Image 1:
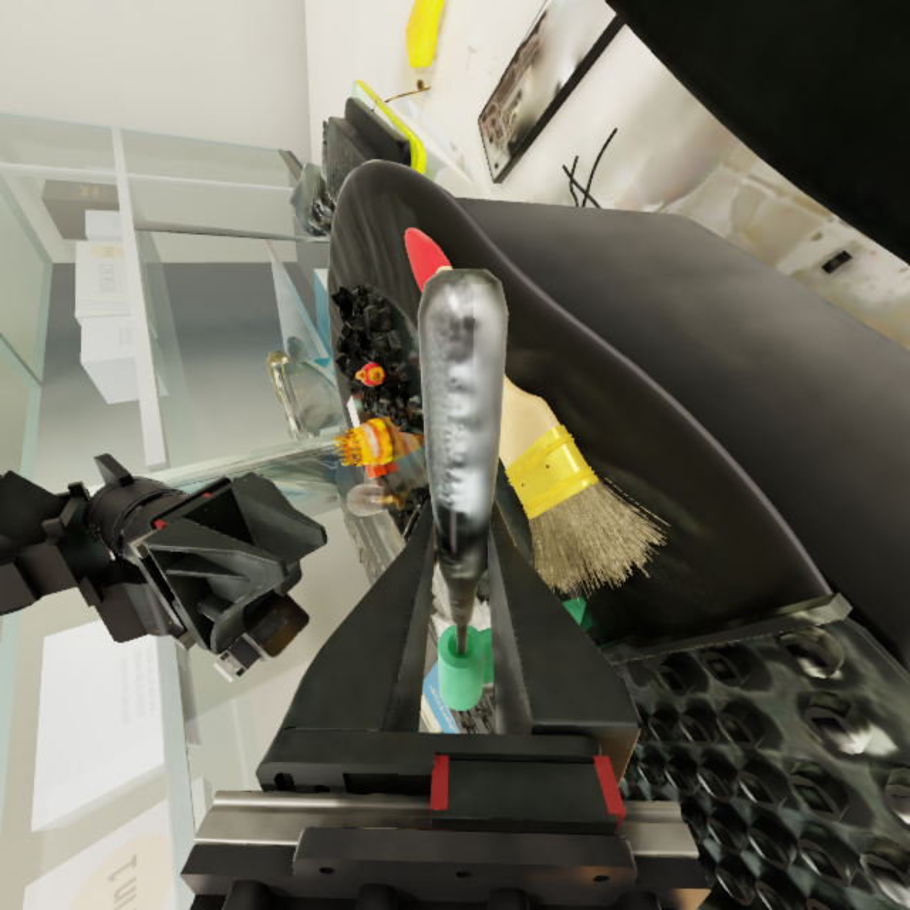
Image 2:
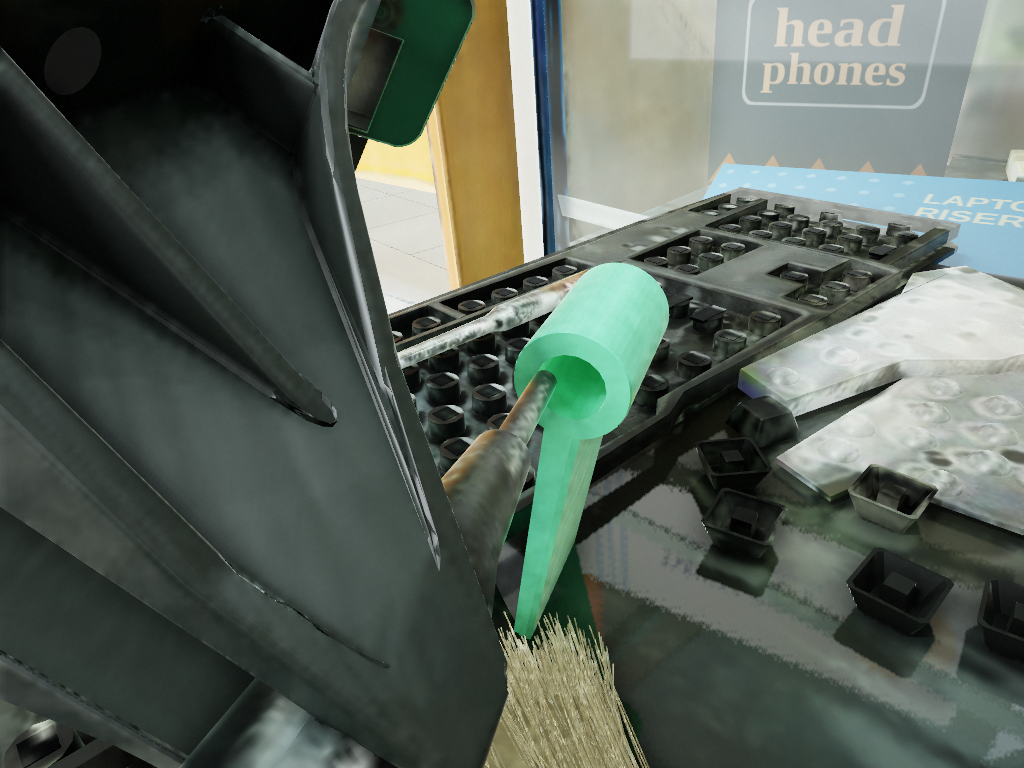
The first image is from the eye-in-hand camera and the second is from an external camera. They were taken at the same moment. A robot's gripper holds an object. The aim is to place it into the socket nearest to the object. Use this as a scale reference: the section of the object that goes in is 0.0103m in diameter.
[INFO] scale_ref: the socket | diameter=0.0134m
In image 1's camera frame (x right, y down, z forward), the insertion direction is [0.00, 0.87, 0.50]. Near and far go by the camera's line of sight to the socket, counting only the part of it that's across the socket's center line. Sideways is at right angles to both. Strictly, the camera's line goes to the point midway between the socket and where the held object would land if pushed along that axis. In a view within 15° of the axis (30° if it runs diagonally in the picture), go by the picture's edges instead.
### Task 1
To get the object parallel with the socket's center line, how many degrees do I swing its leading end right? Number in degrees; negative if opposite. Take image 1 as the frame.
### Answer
-1
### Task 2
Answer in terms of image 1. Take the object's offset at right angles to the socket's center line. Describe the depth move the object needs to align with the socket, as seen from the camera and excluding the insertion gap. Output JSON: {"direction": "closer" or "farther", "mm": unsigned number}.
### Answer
{"direction": "farther", "mm": 5}
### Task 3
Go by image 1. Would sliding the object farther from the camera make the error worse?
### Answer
No
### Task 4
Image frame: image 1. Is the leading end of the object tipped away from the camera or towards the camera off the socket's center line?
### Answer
Towards
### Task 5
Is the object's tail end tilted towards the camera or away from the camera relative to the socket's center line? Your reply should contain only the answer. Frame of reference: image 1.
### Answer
Away
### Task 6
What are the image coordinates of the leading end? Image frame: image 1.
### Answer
x=461, y=650
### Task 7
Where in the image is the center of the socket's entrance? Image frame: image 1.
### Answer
x=461, y=644
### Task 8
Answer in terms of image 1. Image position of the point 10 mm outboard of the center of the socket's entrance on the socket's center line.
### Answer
x=461, y=631
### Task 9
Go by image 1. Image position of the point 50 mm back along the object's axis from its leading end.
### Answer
x=462, y=568
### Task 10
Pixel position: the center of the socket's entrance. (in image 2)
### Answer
x=570, y=388
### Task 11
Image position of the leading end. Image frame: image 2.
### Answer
x=545, y=380
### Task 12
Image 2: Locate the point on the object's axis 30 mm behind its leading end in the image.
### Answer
x=486, y=482
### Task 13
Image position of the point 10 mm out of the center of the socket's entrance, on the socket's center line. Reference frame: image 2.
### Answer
x=553, y=416
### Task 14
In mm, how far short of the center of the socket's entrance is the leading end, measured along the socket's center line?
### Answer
3 mm
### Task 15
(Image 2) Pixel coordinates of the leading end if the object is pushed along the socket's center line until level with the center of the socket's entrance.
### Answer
x=550, y=373
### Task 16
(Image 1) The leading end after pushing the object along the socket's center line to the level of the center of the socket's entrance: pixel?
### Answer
x=461, y=654
